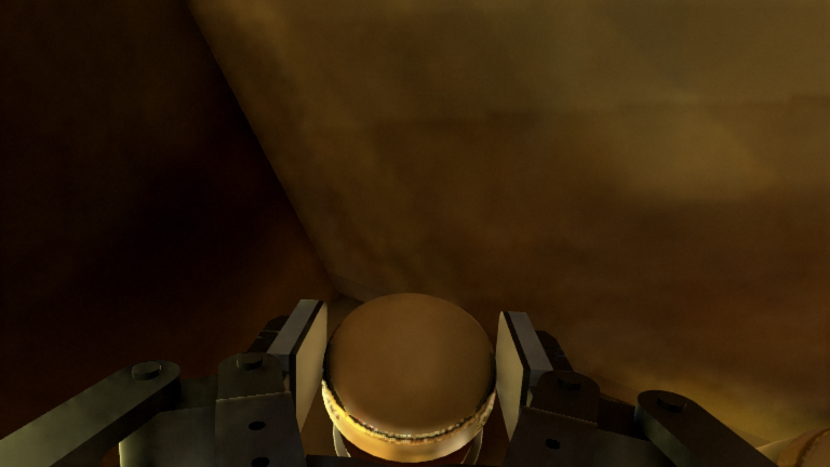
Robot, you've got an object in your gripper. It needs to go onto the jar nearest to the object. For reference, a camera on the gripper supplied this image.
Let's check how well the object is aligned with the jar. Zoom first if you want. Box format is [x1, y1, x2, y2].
[280, 187, 560, 467]
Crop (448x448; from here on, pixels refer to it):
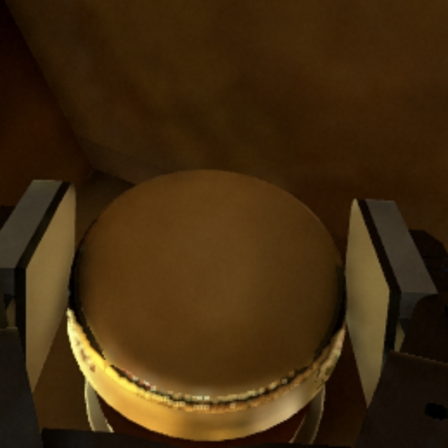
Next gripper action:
Swing the object's back end 15.5° toward the bottom of the picture, pivoting on its leading end. Shift the object 7 mm toward the bottom of the picture. Then push it straight on.
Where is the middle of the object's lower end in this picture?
(206,305)
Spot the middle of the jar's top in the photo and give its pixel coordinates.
(205,355)
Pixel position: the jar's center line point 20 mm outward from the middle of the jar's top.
(205,328)
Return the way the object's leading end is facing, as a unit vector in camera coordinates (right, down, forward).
[-0.04, 0.72, 0.69]
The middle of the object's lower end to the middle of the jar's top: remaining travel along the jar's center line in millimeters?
Can't tell exactly when looking along the axis: probably 0 to 19 mm. A side view would help.
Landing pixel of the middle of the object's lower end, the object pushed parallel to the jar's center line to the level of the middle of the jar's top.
(206,319)
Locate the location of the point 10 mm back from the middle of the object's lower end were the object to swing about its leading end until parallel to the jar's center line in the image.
(206,289)
